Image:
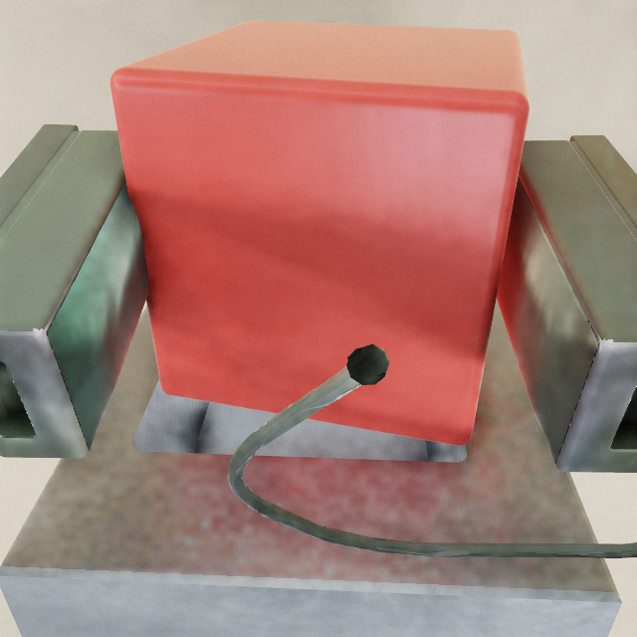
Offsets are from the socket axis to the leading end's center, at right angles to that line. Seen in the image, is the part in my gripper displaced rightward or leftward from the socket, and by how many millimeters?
Rightward, 6.1 mm
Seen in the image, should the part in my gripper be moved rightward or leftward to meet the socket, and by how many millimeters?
Leftward, 6.1 mm
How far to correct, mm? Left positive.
6.1 mm
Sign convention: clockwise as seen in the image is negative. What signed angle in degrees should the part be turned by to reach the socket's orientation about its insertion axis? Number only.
11
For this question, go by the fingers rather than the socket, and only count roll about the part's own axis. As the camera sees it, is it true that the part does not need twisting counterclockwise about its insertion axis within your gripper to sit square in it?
No
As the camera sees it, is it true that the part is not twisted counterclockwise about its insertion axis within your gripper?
Yes
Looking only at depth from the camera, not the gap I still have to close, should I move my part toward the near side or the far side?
Toward the near side.
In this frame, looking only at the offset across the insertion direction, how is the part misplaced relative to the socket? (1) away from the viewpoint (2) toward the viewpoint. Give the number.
1
